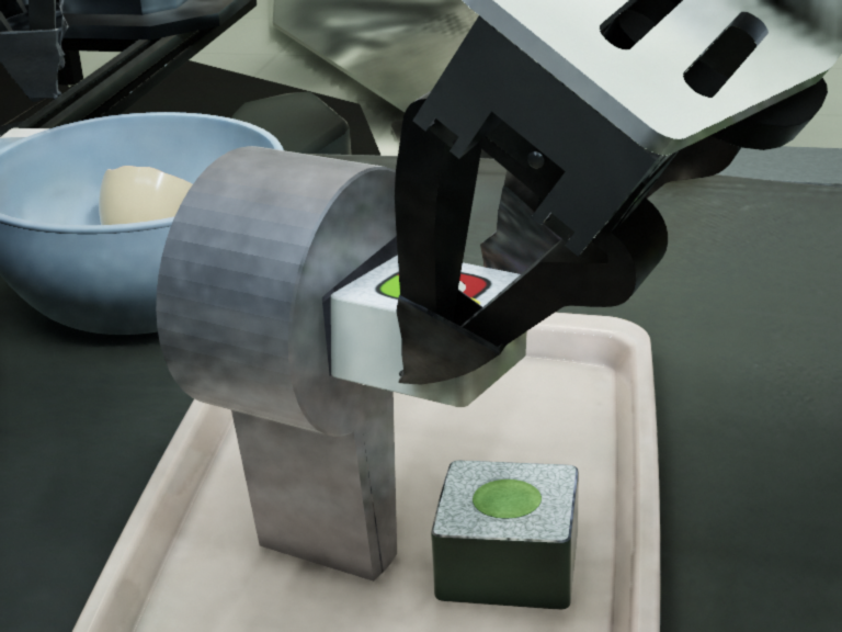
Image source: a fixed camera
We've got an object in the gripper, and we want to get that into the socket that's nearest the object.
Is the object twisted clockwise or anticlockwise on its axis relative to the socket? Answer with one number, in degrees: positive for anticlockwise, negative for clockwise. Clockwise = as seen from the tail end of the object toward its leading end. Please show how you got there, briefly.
Across its leading end, its midline runs from (366, 350) to (366, 271)
Matched to the socket, that would run from (368, 347) to (363, 273)
So it's rolled about 7° clockwise
Answer: -7
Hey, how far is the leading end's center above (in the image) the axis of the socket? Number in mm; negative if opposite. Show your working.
Leading end at (366, 311), socket at (365, 303)
Gap along the axis ≈ 1.1 mm
Pushed straight in, it lands at (362, 310)
Its miss has a component of 8.1 px toward the bottom of the picture
Scale that way ≈ 3.97 px/mm
Offset = 8.1 / 3.97 = 2.0 mm
Answer: -2.0
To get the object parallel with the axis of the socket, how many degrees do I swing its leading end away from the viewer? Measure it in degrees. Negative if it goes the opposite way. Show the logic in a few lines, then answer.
If it were straight, the object would be seen about 62° from end-on
It's seen about 62° from end-on
Its tail end leans 62 - 62 = 0°
Answer: 0
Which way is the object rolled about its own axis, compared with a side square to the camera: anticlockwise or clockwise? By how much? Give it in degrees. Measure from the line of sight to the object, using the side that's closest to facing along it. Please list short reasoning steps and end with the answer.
Across its leading end, its midline runs from (366, 350) to (366, 271)
Square to the camera, that would run from (357, 352) to (375, 270)
So it's rolled about 25° anticlockwise
Answer: 25° anticlockwise
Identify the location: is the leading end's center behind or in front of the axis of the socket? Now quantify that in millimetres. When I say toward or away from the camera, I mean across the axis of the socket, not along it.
0.8 mm in front
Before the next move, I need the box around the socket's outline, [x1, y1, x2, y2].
[321, 232, 405, 377]
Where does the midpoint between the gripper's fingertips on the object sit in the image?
(449, 337)
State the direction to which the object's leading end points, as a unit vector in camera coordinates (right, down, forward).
[-0.88, -0.19, 0.43]
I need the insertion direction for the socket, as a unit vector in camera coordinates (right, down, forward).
[-0.88, -0.18, 0.44]
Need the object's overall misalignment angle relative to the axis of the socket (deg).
1
